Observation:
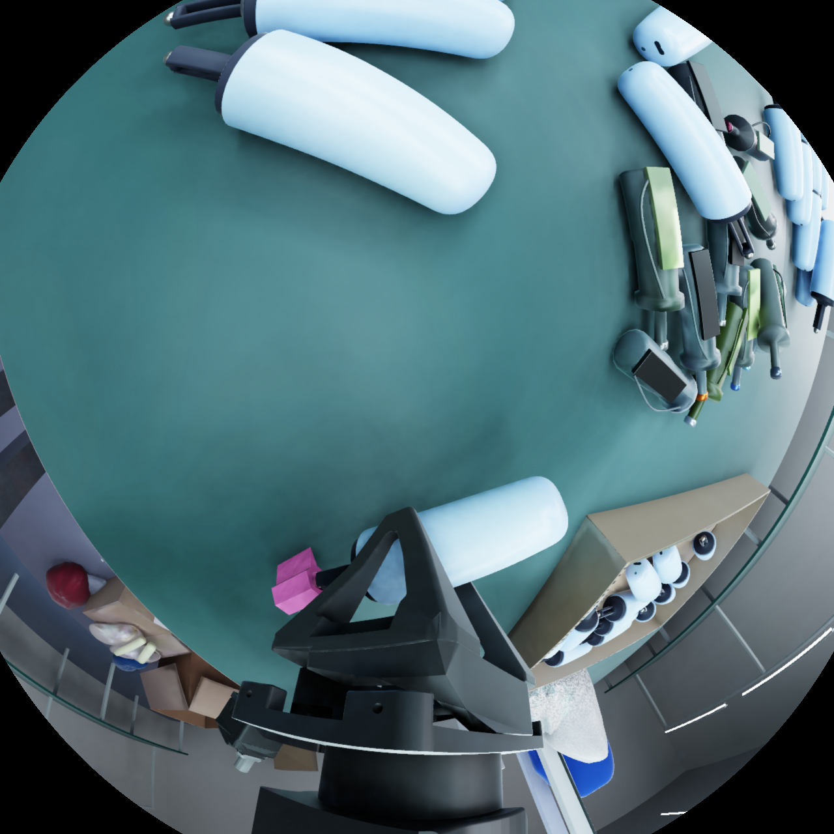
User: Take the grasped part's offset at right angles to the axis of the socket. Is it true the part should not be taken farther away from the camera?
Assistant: No
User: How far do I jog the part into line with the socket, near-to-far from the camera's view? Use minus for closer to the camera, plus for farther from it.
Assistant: +5 mm
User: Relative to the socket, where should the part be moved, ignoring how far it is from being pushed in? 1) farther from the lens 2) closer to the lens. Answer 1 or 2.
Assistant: 1
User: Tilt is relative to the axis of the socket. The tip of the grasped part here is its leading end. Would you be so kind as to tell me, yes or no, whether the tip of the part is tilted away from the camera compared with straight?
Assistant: Yes
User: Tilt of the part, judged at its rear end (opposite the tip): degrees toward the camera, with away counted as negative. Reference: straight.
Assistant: 6°
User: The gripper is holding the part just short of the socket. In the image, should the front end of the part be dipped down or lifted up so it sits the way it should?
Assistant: down
